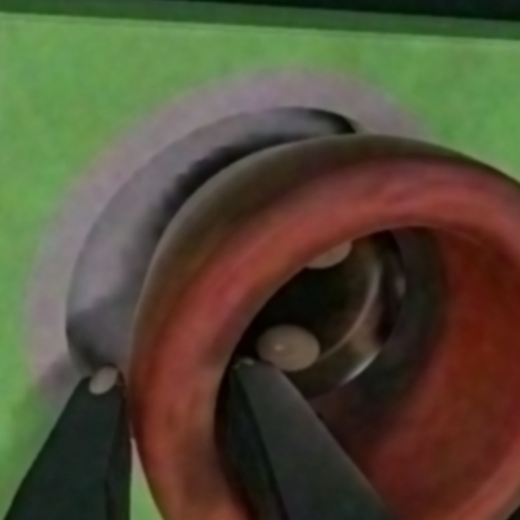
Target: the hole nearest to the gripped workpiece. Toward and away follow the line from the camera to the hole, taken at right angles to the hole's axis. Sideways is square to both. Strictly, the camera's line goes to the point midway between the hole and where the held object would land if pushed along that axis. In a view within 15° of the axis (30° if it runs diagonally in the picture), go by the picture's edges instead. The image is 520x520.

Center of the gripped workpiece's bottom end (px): (286, 281)
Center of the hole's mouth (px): (260, 292)
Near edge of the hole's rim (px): (150, 156)
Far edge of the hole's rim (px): (349, 403)
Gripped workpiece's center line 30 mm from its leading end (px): (383, 392)
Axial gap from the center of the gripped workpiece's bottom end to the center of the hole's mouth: 2.5 mm
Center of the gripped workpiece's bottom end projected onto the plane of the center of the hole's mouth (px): (280, 274)
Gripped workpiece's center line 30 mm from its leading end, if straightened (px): (386, 401)
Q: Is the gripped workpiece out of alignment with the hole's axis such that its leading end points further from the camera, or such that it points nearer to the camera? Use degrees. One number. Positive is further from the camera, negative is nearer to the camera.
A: 3
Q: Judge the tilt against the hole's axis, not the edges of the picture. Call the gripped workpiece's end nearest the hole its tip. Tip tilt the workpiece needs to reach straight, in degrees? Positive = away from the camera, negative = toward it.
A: -3°
